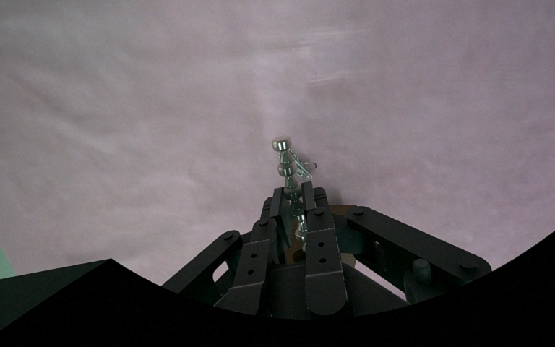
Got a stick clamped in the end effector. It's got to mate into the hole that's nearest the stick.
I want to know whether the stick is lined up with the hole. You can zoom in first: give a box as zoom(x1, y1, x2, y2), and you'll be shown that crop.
zoom(260, 180, 360, 280)
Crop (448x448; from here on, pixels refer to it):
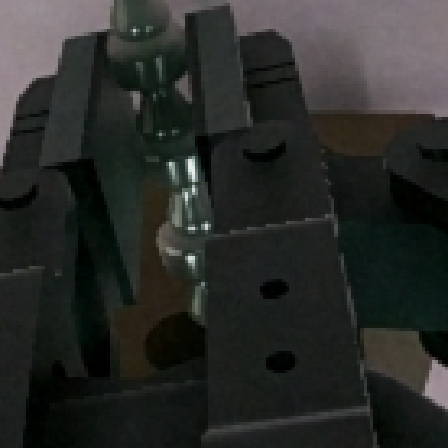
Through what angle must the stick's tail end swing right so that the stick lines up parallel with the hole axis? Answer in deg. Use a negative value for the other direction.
-0.3
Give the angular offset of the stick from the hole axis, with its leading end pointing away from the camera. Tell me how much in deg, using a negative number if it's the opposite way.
-0.7
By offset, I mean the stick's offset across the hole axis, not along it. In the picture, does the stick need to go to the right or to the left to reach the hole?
It needs to go to the left.
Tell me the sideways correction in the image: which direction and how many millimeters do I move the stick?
Left, 5.7 mm
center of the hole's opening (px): (187, 340)
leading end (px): (217, 312)
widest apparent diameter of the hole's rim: 90 px
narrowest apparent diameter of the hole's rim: 60 px
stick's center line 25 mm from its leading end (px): (180, 178)
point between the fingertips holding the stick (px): (163, 101)
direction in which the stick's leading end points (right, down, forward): [0.26, 0.89, 0.37]
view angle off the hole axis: 50.3°
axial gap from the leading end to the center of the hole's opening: 2.8 mm
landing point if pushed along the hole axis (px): (221, 326)
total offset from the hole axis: 5.8 mm
